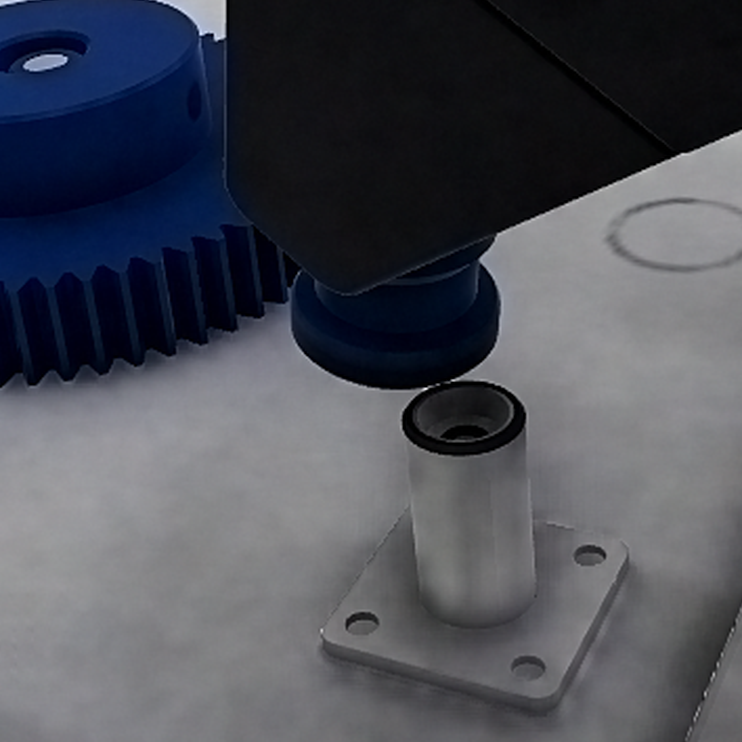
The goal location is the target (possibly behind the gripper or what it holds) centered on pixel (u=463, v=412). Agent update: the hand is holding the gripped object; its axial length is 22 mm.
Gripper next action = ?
Tilt the gripped object's rear end 6 deg left and 6 deg away from the camera, pivoting on its bottom. Move the gripped object 4.2 mm right and 7.3 mm towards the camera. Then slide it straight on.

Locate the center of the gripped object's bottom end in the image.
[394, 327]

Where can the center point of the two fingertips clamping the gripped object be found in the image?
[369, 197]

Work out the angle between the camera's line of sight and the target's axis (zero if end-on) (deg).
56

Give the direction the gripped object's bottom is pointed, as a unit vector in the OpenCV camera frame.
[-0.01, 0.85, 0.52]

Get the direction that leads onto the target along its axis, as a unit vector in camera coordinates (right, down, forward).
[0.11, 0.90, 0.43]

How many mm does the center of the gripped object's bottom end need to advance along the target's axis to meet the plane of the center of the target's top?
2.7 mm

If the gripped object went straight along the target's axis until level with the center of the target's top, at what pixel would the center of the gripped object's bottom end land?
[397, 359]

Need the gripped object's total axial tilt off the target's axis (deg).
9

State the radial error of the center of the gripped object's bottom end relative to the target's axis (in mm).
8.4
